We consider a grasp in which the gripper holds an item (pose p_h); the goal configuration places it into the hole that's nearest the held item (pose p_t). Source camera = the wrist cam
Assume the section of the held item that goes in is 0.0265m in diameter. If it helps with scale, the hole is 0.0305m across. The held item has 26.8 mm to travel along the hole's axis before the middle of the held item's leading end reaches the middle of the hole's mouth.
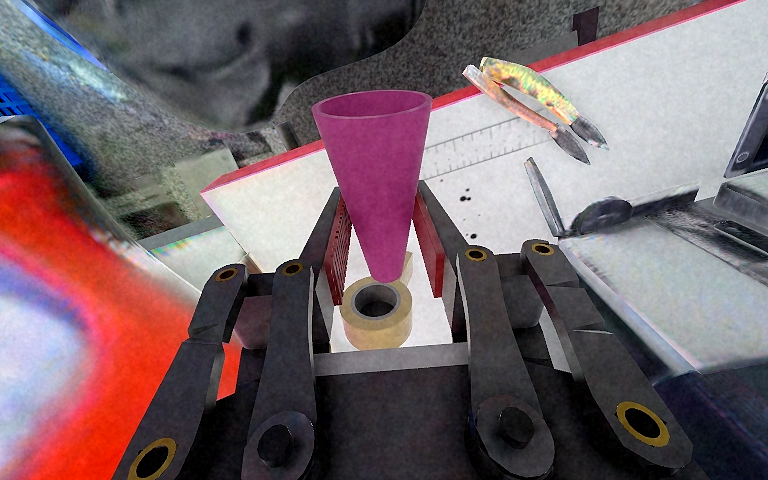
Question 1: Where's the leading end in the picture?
[386, 270]

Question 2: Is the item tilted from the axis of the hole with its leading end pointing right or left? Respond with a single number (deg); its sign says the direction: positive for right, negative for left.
0.9

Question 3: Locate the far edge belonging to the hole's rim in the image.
[374, 284]

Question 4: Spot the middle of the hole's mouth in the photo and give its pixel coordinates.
[375, 299]

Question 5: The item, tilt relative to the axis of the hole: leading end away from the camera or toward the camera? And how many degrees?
Away, 4.7 degrees

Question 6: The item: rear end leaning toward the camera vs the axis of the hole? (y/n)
Yes

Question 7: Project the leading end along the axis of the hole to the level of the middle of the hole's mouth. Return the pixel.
[388, 299]

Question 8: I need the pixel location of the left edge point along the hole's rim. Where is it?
[354, 302]

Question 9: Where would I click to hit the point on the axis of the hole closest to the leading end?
[372, 271]

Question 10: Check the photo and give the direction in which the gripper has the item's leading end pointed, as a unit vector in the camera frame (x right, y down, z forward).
[0.07, 0.77, 0.63]
